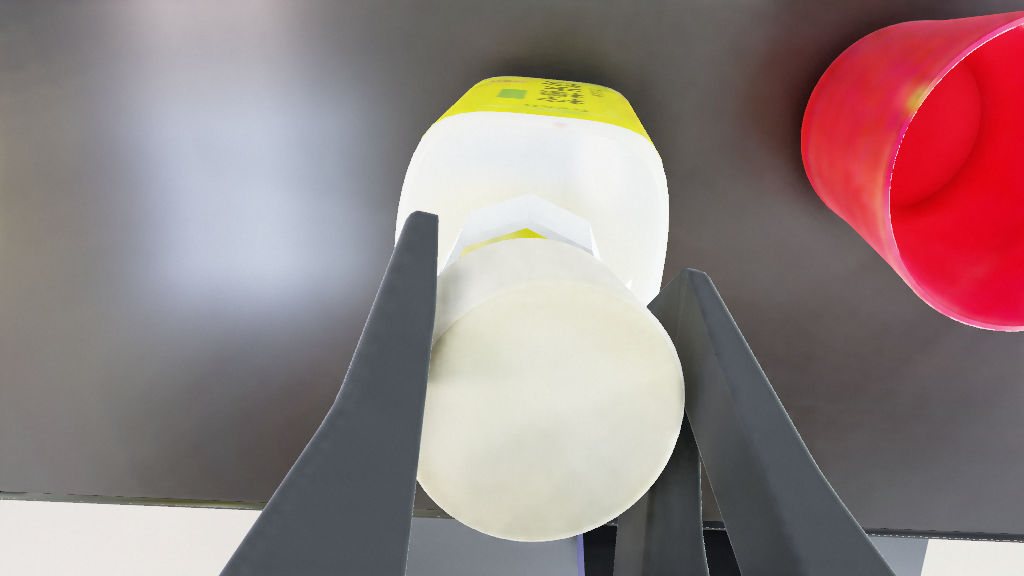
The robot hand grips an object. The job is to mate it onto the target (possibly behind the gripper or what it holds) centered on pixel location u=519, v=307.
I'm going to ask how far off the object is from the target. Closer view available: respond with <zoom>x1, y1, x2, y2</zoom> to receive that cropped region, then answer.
<zoom>380, 170, 750, 540</zoom>
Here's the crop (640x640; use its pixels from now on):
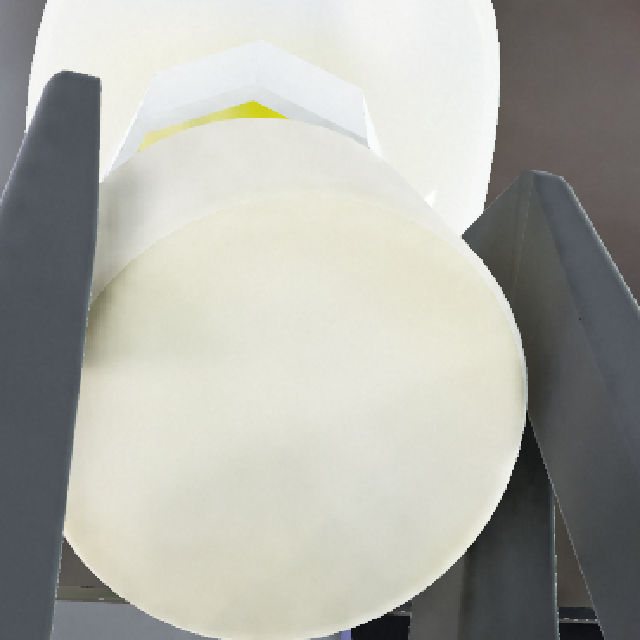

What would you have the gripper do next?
Swing the object's back end 10° to the left and 5° away from the viewer, pivoting on its leading end. Then slide it straight on.

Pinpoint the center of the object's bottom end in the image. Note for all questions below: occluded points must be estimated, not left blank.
(248, 322)

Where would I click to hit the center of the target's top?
(241, 238)

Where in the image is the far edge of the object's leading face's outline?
(228, 514)

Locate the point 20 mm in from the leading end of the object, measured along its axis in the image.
(291, 426)

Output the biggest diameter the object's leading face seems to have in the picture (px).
423 px

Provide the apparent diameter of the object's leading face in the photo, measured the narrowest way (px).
387 px

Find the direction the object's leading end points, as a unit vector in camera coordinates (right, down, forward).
[-0.13, -0.27, 0.95]

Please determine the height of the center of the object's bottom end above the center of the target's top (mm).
14.1 mm

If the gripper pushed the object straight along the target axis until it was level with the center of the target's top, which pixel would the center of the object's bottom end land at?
(254, 259)

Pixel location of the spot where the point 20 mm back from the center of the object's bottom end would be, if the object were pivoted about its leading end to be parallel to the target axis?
(236, 443)

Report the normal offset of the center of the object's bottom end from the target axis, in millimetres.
2.3 mm
